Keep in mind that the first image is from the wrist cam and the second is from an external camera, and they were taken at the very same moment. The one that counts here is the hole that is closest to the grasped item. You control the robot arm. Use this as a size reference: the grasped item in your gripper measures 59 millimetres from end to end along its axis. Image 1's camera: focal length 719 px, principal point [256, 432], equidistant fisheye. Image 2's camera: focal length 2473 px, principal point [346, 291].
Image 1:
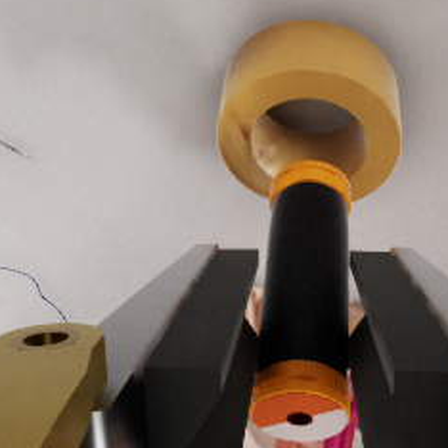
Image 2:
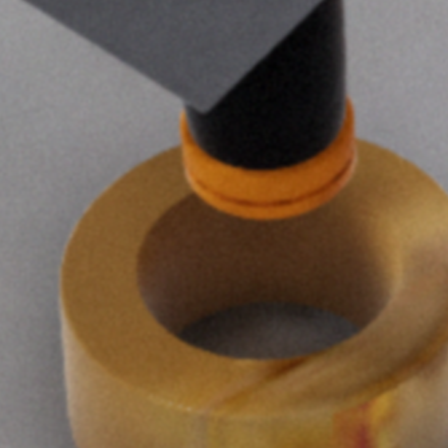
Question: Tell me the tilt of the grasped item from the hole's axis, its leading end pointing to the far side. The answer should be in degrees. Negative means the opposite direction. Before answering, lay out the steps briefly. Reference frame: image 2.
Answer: If it were straight, the grasped item would be seen about 47° from end-on
It's seen about 46° from end-on
Its back end leans 47 - 46 = 1° to the near side, so its leading end points to the far side
=> 1
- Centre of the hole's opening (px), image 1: [309, 145]
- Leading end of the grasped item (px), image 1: [310, 189]
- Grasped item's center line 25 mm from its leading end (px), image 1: [307, 273]
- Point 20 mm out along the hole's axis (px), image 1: [307, 207]
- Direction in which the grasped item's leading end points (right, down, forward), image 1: [0.08, -0.88, 0.48]
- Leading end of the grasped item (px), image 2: [270, 160]
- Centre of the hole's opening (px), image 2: [268, 263]
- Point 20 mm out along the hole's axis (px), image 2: [267, 122]
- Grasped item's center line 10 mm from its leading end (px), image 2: [264, 88]
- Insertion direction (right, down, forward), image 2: [-0.02, 0.70, 0.72]
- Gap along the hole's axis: 14.1 mm
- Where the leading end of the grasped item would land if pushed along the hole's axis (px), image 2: [271, 258]
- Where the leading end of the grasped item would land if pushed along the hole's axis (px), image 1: [312, 146]
